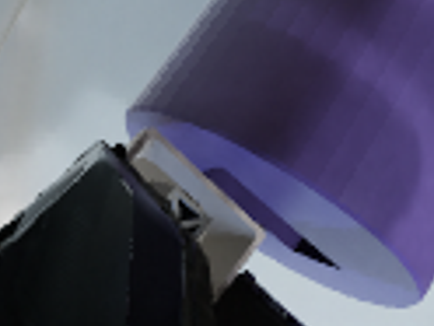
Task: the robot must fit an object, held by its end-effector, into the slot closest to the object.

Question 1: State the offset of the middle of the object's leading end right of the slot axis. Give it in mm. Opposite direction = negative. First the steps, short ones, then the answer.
Leading end at (196, 178), slot at (266, 217)
Gap along the axis ≈ 0.6 mm
Pushed straight in, it lands at (198, 175)
Its miss has a component of 80.2 px left
Scale that way ≈ 7.37 px/mm
Offset = 80.2 / 7.37 = 10.9 mm
So: -10.9

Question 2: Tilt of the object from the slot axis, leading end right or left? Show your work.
Leading end at (196, 178)
10 mm back along its center line: (151, 236)
If it were straight, that would be at (153, 238)
The difference has a component of 2.3 px left
At about 7.5 px/mm, that's 2.3 / 7.5 = 0.3 mm
Its tail end leans asin(0.3 / 10) = 2° that way, so its leading end points right
So: right

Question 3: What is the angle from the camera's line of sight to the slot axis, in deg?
77 degrees
